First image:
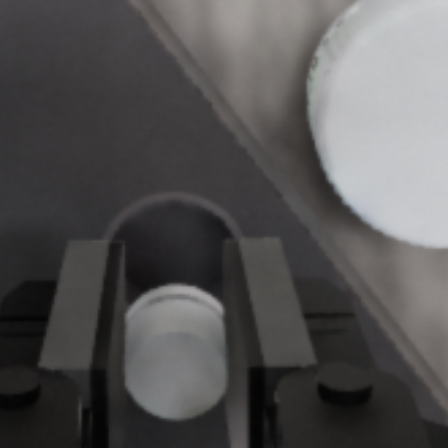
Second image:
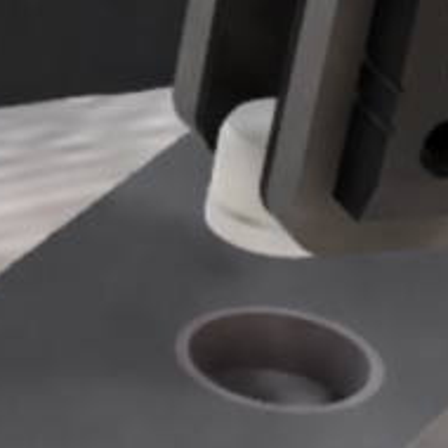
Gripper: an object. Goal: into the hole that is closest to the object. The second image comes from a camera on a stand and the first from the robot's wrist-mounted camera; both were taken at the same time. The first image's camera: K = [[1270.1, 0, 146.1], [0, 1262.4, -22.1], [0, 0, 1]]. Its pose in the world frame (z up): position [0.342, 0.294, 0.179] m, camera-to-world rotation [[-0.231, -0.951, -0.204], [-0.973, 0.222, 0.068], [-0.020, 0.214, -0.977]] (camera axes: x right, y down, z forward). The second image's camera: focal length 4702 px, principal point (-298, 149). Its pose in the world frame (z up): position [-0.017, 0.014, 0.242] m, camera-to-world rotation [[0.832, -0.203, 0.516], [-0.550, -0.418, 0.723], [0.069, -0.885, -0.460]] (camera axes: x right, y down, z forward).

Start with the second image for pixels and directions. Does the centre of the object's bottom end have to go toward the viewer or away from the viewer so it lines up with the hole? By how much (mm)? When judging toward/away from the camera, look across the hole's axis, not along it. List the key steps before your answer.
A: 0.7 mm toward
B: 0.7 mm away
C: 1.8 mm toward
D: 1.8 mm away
The second image: leading end at (276, 221), hole at (279, 358)
The first image: leading end at (176, 334), hole at (173, 260)
Let g be the gap along the axis, d the offset away from the second image's camera, and s the offset to the right in the second image
s ≈ -2.2 mm
In the second image it looks 13.0 mm out along the axis: 0.87 g + 0.49 d = 13.0
In the first image it looks 0.4 mm across the axis (right is positive): -0.86 d + 0.51 s = 0.4
Solving: g = 15.9 mm, d = -1.8 mm
So: D
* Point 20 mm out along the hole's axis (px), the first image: (173, 329)
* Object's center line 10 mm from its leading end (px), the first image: (176, 375)
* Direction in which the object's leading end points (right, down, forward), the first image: [0.02, -0.22, 0.97]
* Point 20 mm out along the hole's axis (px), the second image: (305, 179)
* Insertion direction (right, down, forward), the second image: [-0.07, 0.89, 0.46]
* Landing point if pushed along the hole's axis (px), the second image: (256, 364)
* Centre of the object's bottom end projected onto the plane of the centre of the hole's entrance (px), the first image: (176, 279)
